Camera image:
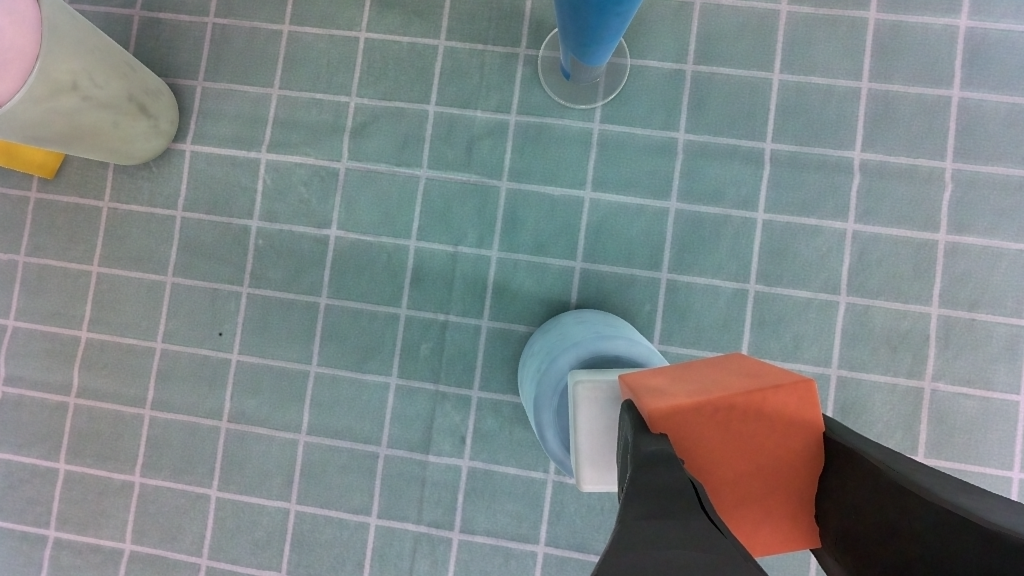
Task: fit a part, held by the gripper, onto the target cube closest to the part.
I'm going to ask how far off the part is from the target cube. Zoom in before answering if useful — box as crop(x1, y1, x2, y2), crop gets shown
crop(520, 186, 910, 576)
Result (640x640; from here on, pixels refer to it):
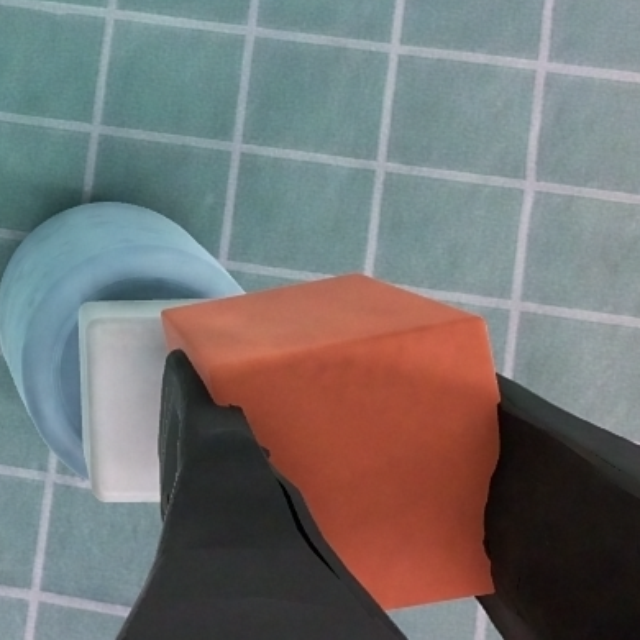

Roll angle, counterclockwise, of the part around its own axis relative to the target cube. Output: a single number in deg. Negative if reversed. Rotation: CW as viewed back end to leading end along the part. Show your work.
Across its leading end, its midline runs from [178, 406] to [378, 369]
Matched to the target cube, that would run from [176, 390] to [380, 386]
So it's rolled about 10° counterclockwise
Answer: 10

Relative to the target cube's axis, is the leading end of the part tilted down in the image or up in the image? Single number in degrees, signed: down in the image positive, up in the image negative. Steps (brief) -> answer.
Leading end at [277, 388]
30 mm back along its center line: [355, 461]
If it were straight, that would be at [353, 445]
The difference has a component of 15.5 px down in the image
At about 7.61 px/mm, that's 15.5 / 7.61 = 2.0 mm
Its back end leans asin(2.0 / 30) = 4° that way, so its leading end points up in the image
Answer: -4

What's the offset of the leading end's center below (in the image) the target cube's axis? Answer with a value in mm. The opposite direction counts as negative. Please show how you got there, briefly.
Leading end at [277, 388], target cube at [180, 411]
Gap along the axis ≈ 6.7 mm
Pushed straight on, it lands at [265, 378]
Its miss has a component of 34.5 px up in the image
Scale that way ≈ 5.5 px/mm
Offset = 34.5 / 5.5 = 6.3 mm
Answer: -6.3
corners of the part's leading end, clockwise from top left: [158, 308], [358, 270], [397, 468], [197, 503]
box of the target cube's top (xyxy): [88, 318, 275, 504]
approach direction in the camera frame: [0.06, 0.04, 1.00]
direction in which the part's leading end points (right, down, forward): [0.05, -0.02, 1.00]
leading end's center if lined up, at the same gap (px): [188, 422]
